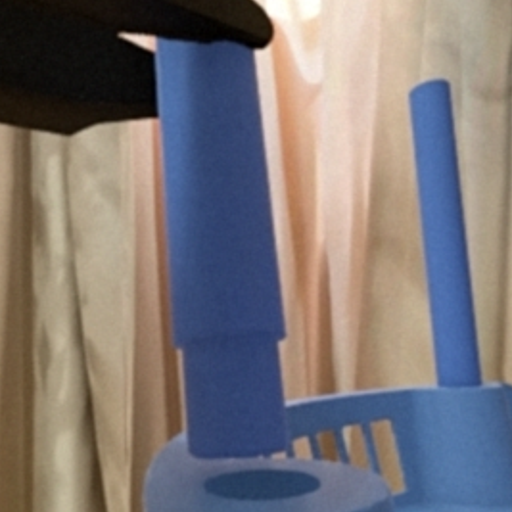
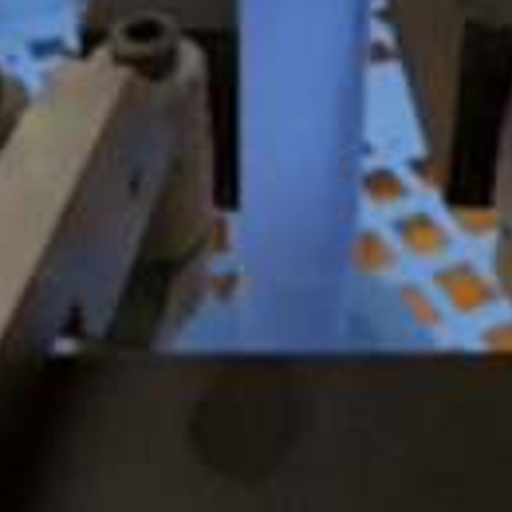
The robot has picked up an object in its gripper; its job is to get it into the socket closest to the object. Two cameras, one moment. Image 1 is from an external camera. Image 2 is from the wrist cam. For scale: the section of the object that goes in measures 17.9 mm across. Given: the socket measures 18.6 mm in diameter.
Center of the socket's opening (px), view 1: (261, 482)
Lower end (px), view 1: (238, 454)
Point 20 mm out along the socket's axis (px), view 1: (253, 358)
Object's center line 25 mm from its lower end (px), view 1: (227, 316)
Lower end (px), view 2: (291, 328)
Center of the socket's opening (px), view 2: (330, 349)
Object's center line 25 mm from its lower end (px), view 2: (293, 210)
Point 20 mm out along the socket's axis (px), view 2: (349, 262)
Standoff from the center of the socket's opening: 3 mm
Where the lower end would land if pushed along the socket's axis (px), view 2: (288, 342)
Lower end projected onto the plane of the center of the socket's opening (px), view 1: (240, 474)
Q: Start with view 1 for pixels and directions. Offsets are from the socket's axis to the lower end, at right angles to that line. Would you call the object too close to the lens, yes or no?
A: No
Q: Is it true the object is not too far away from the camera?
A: No
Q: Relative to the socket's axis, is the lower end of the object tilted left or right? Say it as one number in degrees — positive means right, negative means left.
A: +1.6
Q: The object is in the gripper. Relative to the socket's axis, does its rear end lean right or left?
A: Left
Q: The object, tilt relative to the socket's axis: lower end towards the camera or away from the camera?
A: Towards
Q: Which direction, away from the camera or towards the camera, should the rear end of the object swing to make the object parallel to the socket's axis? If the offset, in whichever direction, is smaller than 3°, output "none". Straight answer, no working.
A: Towards
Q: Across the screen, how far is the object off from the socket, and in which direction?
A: 3 mm to the left
